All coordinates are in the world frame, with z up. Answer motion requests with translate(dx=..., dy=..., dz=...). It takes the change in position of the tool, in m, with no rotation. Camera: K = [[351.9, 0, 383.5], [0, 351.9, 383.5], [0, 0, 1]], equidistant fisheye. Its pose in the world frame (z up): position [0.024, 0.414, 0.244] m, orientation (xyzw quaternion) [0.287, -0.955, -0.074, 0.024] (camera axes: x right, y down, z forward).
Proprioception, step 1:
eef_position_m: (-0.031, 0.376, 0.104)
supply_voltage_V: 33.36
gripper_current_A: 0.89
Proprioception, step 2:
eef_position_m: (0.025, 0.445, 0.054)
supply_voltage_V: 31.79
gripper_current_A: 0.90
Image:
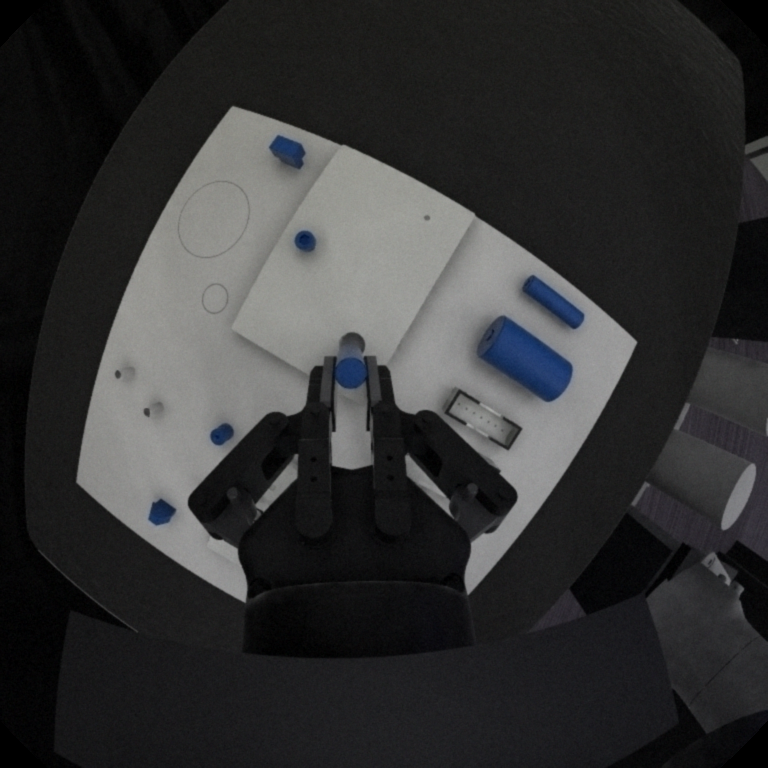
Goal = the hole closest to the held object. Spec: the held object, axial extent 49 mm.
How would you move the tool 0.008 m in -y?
translate(dx=0.000, dy=-0.008, dz=0.000)
